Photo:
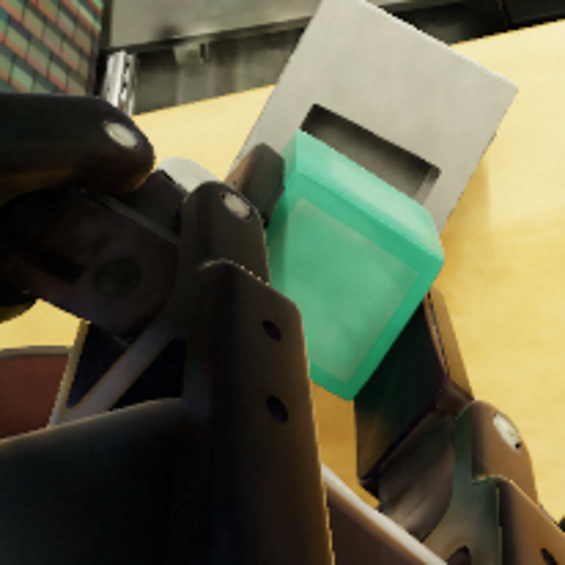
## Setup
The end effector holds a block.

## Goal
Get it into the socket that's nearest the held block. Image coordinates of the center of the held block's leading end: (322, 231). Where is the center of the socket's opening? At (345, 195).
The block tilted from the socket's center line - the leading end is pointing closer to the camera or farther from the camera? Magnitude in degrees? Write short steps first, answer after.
Leading end at (322, 231)
20 mm back along its center line: (319, 273)
If it were straight, that would be at (316, 268)
The difference has a component of 4.8 px farther from the camera
At about 5.27 px/mm, that's 4.8 / 5.27 = 0.9 mm
Its rear end leans asin(0.9 / 20) = 3° that way, so its leading end points closer to the camera
Answer: closer, 3°
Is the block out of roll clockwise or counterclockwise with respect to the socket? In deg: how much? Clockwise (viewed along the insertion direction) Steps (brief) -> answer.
Across its leading end, its midline runs from (255, 187) to (388, 273)
Matched to the socket, that would run from (251, 194) to (392, 267)
So it's rolled about 6° clockwise
Answer: clockwise, 6°
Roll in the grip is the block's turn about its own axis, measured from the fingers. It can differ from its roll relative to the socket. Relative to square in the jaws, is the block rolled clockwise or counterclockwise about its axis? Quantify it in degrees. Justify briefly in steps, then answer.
Across its leading end, its midline runs from (255, 187) to (388, 273)
Square in the fingers, that would run from (262, 179) to (382, 281)
So it's rolled about 8° counterclockwise
Answer: counterclockwise, 8°
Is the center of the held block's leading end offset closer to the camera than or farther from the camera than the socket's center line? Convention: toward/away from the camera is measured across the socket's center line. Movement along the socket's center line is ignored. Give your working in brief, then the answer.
Leading end at (322, 231), socket at (345, 195)
Gap along the axis ≈ 32.2 mm
Pushed straight in, it lands at (330, 188)
Its miss has a component of 4.9 px closer to the camera
Scale that way ≈ 3.75 px/mm
Offset = 4.9 / 3.75 = 1.3 mm
Answer: closer
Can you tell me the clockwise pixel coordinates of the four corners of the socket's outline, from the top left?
(314, 100), (442, 169), (377, 290), (248, 221)
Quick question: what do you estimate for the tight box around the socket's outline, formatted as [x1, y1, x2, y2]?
[248, 100, 442, 290]
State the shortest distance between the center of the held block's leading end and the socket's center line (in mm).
4.6 mm
